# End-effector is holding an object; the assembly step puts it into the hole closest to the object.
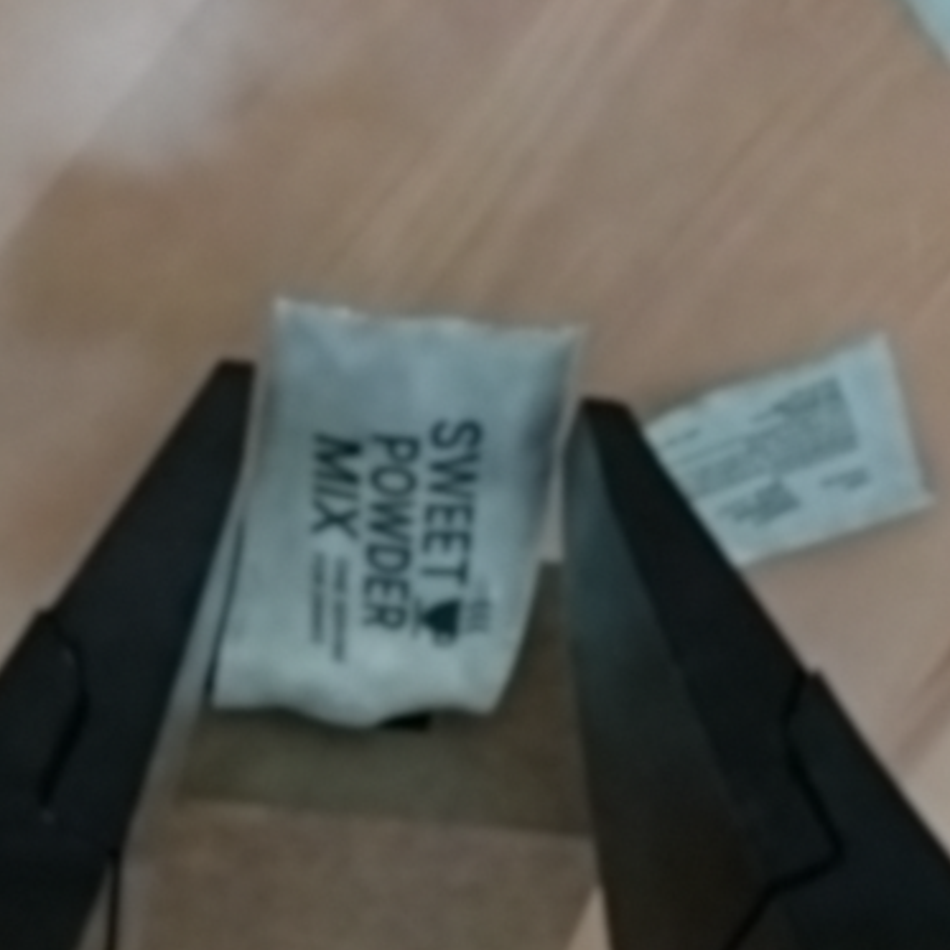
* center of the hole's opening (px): (304, 692)
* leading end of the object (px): (352, 713)
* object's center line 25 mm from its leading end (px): (384, 565)
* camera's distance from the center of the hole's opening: 16.4 cm
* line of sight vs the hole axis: 35 degrees
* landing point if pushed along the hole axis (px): (350, 721)
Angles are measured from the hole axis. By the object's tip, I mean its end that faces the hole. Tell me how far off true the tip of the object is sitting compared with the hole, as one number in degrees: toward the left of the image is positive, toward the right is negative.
-2°
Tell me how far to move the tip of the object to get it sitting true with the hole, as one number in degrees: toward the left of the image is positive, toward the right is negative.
2°
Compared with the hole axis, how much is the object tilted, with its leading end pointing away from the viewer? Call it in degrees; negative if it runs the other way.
-1
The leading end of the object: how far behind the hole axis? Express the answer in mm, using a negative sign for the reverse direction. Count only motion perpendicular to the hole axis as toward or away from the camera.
-2.0
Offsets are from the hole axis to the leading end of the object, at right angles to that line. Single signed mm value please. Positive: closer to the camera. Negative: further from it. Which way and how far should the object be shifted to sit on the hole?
-2.0
